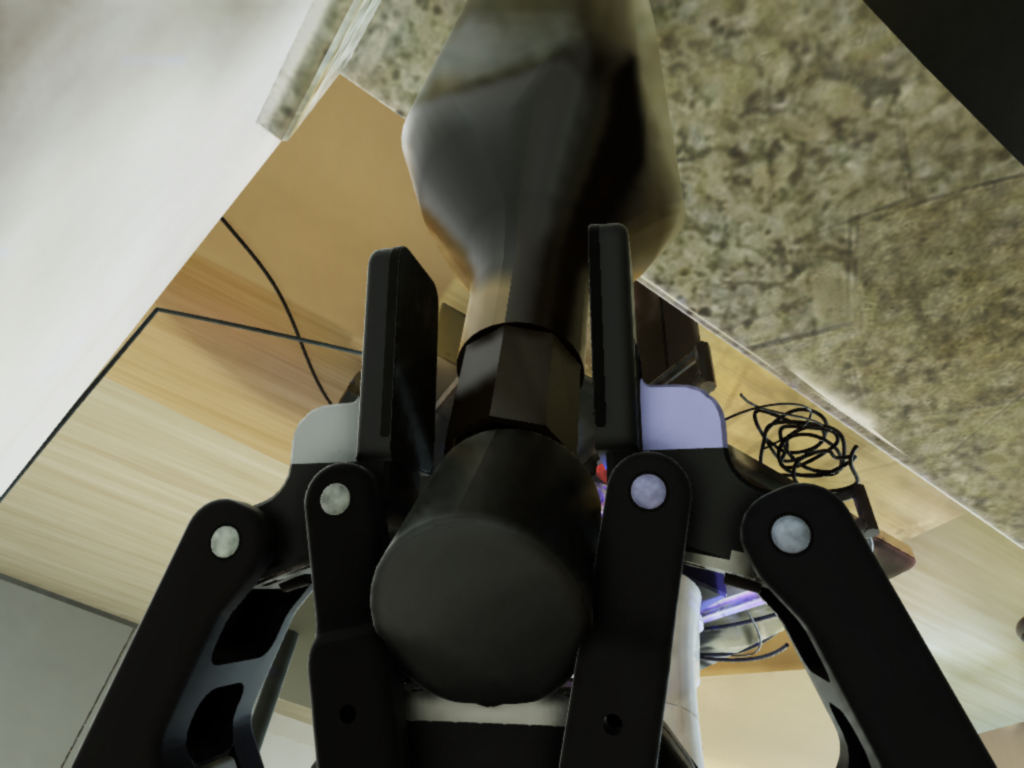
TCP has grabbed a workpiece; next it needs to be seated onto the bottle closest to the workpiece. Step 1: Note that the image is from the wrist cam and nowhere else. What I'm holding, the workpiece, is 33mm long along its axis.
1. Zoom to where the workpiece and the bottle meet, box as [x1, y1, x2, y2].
[310, 300, 770, 760]
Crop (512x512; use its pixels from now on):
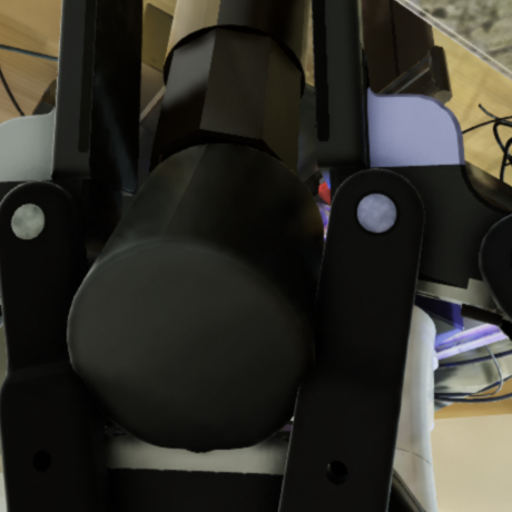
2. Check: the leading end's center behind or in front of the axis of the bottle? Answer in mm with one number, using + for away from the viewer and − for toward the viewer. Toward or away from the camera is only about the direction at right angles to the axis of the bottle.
2
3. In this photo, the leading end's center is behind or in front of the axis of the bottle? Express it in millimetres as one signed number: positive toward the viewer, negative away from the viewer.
-2
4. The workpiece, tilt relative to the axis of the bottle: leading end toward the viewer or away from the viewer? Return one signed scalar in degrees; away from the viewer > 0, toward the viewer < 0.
23
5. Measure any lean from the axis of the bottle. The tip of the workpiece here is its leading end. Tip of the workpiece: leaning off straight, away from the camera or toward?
Away
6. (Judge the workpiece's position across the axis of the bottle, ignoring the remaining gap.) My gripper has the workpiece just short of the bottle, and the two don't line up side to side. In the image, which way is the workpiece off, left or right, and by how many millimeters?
Right, 2 mm
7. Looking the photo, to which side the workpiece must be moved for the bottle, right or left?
Left
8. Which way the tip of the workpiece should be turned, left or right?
It should be turned to the left.
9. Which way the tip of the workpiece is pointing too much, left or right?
It points too much to the right.
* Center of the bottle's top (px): (219,182)
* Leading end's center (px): (228,228)
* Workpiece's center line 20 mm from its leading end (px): (204,299)
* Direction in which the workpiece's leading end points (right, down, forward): [0.16, -0.32, 0.93]
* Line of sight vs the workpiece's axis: 30°
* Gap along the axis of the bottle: 8 mm
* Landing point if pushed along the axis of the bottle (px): (232,192)
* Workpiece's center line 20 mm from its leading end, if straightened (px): (214,342)
